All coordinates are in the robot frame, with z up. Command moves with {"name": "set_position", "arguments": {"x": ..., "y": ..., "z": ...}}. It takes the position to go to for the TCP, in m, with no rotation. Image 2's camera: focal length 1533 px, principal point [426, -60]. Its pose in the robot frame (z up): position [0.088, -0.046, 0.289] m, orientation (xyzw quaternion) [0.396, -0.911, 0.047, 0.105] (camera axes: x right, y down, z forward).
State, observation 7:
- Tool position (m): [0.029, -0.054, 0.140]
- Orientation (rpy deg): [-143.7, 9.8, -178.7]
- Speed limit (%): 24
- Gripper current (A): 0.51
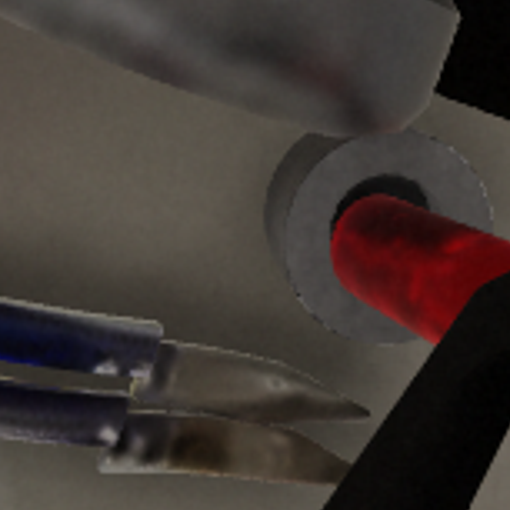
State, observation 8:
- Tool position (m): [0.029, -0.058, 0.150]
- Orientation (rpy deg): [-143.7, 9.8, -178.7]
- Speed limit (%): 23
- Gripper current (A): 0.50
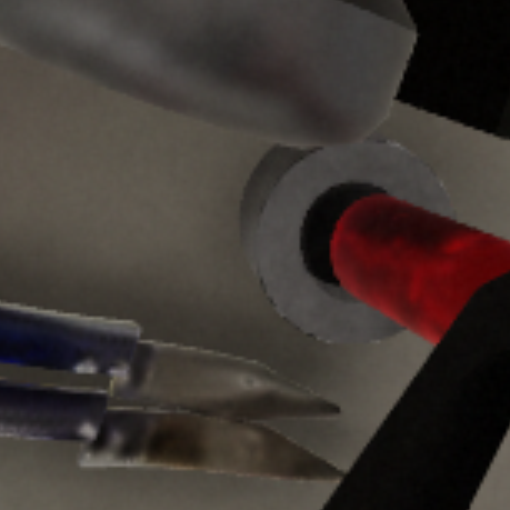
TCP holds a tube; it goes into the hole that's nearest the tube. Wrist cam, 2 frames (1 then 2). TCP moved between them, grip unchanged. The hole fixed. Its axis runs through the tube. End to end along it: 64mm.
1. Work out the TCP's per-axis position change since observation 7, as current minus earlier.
[0.000, -0.004, 0.010]

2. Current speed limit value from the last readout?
23%
